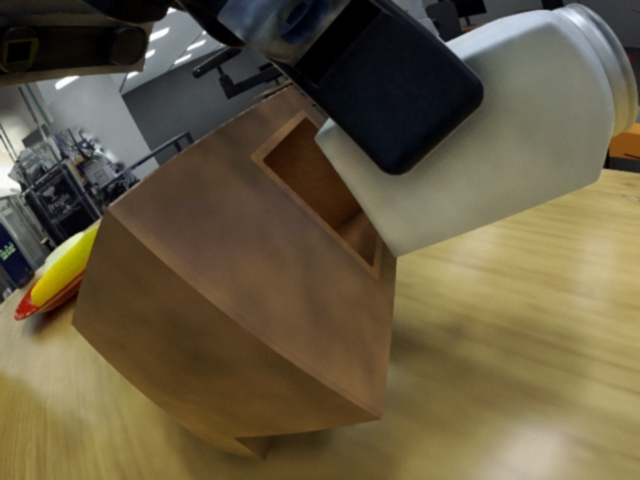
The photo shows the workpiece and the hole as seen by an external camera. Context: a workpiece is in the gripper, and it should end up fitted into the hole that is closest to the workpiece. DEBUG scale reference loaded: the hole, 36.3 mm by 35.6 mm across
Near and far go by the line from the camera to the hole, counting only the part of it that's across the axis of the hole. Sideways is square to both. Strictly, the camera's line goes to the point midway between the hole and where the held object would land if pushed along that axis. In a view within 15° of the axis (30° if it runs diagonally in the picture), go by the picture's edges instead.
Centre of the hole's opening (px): [335, 181]
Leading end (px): [367, 169]
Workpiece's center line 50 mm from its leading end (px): [549, 86]
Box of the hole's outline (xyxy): [261, 116, 382, 268]
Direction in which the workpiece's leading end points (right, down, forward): [-0.79, 0.33, 0.52]
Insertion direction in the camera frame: [-0.68, 0.48, 0.55]
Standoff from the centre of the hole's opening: 9.2 mm
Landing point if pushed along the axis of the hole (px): [341, 189]
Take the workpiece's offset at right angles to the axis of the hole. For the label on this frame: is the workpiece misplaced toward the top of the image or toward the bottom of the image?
Bottom
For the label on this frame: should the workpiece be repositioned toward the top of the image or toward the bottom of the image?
Top
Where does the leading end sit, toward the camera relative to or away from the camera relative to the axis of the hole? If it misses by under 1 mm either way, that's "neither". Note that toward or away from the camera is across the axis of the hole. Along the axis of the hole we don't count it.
neither
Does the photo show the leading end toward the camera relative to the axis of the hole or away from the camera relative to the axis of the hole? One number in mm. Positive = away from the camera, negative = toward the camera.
0.1
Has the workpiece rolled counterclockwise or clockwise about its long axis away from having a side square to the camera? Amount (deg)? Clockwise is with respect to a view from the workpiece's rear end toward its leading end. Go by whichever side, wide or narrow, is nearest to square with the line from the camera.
Counterclockwise, 20°
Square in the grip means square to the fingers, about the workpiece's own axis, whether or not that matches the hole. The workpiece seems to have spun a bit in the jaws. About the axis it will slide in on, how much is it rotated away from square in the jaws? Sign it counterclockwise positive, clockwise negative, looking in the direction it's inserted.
17°
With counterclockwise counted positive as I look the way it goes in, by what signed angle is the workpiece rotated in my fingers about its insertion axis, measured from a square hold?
17°
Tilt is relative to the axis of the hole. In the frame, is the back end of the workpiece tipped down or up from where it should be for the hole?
down
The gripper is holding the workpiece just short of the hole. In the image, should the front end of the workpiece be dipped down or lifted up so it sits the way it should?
down
